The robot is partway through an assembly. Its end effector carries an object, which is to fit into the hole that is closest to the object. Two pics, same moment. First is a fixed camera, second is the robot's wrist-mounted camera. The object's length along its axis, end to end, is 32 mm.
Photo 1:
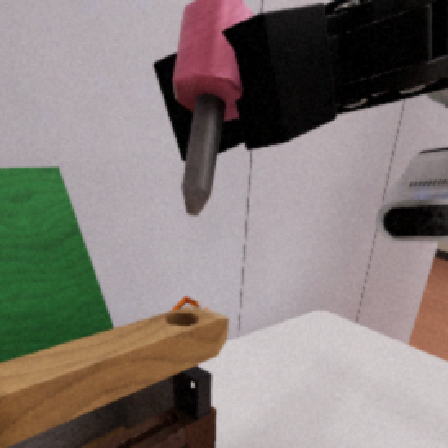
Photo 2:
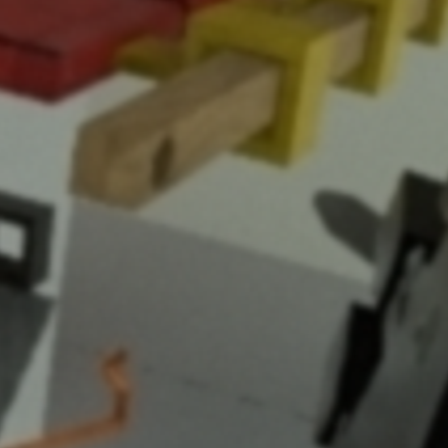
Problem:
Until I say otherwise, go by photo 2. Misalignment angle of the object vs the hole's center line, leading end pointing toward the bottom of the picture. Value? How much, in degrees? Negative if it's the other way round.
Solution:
-19
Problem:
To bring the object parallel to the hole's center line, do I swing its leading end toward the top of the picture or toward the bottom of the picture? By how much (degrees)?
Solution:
19 degrees down
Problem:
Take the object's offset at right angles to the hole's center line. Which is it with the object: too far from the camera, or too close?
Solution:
Too close to the camera, 1.8 mm.
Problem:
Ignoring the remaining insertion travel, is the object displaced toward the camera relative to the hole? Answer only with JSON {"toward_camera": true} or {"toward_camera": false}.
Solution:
{"toward_camera": true}
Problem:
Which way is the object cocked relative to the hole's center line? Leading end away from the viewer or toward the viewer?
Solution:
Away
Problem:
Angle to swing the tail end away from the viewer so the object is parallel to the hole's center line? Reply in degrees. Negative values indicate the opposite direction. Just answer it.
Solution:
18
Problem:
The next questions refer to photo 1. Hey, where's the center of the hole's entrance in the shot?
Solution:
(182, 319)
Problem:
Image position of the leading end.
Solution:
(192, 214)
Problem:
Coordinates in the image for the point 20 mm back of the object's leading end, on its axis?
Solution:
(212, 96)
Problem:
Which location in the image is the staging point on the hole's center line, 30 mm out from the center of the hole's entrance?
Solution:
(180, 150)
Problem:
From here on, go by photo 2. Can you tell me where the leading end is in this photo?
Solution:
(316, 196)
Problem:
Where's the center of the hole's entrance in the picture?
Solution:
(162, 163)
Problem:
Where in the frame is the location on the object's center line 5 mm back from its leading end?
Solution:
(347, 218)
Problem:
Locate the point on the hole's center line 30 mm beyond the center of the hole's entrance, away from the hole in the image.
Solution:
(399, 226)
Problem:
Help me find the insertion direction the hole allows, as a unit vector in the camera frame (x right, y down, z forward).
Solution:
[-0.95, -0.26, 0.17]
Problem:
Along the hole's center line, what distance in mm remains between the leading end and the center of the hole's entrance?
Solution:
20.0 mm
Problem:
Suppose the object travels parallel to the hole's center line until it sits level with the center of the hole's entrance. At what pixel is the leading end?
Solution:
(159, 154)
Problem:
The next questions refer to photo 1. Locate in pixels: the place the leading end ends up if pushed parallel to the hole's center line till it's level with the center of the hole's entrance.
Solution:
(192, 319)
